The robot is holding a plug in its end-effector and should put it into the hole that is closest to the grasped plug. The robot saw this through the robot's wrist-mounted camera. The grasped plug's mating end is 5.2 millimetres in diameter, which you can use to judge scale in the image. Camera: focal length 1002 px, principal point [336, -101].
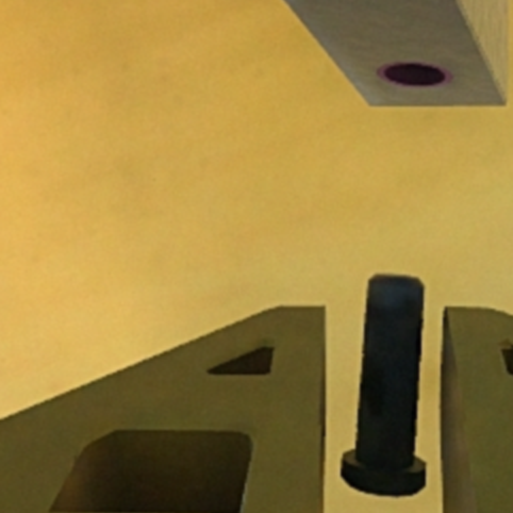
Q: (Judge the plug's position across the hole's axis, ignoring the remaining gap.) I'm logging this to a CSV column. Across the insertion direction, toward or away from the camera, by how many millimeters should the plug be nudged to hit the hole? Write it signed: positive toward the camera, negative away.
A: -4.4

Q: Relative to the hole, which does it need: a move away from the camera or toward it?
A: away

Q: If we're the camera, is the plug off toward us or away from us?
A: toward us

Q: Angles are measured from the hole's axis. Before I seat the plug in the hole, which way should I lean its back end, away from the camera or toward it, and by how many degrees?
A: Toward the camera, by 14 degrees.
